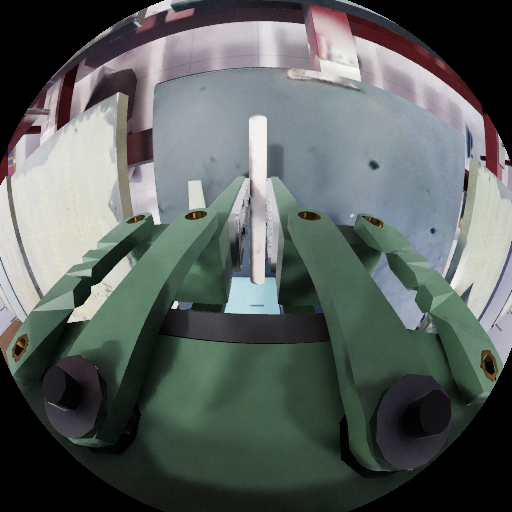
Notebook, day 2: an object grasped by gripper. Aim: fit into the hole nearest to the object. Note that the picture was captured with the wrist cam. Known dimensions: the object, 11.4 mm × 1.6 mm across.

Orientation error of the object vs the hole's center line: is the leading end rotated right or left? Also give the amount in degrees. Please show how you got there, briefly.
Leading end at [257, 284]
50 mm back along its center line: [257, 223]
If it were straight, that would be at [256, 223]
The difference has a component of 0.6 px right
At about 1.46 px/mm, that's 0.6 / 1.46 = 0.4 mm
Its tail end leans asin(0.4 / 50) = 0° that way
Final answer: 0°
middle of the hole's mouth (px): [256, 305]
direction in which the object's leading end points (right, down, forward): [0.00, 0.90, 0.43]
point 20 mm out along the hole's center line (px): [256, 287]
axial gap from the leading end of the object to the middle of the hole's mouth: 25.2 mm
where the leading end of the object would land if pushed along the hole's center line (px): [257, 308]
